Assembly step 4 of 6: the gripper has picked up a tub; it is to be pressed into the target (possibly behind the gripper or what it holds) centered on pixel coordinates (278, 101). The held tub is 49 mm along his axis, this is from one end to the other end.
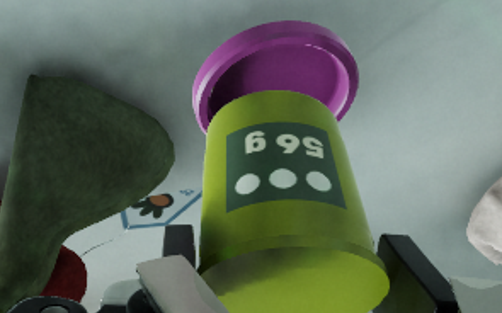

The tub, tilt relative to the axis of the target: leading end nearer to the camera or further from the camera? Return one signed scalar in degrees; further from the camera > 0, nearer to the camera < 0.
-2
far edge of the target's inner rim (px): [290, 144]
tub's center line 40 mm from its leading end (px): [279, 258]
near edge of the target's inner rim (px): [262, 50]
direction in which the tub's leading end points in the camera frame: [0.02, -0.83, 0.56]
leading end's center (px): [271, 132]
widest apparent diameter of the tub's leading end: 132 px
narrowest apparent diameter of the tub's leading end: 82 px
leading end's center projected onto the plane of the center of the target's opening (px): [261, 96]
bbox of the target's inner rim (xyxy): [208, 45, 347, 148]
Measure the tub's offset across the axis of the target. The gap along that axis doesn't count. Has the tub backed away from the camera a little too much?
No
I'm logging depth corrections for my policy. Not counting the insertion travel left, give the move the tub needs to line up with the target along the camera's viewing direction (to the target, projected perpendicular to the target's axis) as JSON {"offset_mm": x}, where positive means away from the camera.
{"offset_mm": 3.9}
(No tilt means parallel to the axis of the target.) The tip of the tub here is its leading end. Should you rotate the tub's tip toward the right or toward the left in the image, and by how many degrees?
Toward the left, 10°
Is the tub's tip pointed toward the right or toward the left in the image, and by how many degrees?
Toward the right, 10°
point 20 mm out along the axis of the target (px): [293, 150]
